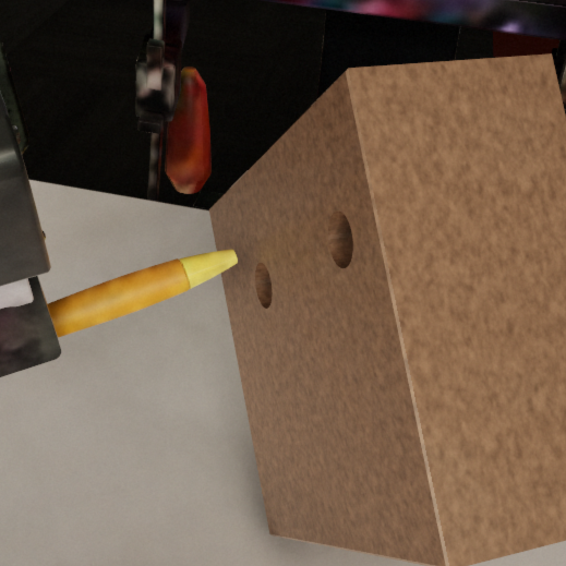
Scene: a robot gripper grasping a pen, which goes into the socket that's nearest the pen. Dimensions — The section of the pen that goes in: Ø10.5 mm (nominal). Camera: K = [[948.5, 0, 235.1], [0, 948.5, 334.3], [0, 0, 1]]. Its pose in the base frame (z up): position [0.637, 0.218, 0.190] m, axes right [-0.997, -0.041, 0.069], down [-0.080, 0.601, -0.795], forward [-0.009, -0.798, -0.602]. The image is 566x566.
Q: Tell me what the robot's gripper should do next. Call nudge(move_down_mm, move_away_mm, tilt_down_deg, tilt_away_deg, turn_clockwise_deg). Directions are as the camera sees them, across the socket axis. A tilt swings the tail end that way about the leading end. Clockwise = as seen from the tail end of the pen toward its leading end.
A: nudge(9.3, -5.9, -12, -8, 0)
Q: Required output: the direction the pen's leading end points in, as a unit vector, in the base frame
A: [-0.90, -0.37, 0.24]
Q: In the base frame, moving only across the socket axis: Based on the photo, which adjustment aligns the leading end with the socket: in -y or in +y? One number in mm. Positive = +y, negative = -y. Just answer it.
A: 9.5
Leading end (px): (235, 255)
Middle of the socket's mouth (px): (263, 285)
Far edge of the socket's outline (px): (255, 286)
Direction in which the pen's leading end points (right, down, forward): [0.93, -0.34, 0.16]
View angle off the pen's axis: 79 degrees
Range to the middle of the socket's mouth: 26.4 cm
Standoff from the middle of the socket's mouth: 5.0 mm
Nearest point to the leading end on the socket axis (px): (246, 287)
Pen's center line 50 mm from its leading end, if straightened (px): (58, 279)
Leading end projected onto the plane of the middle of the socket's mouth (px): (251, 253)
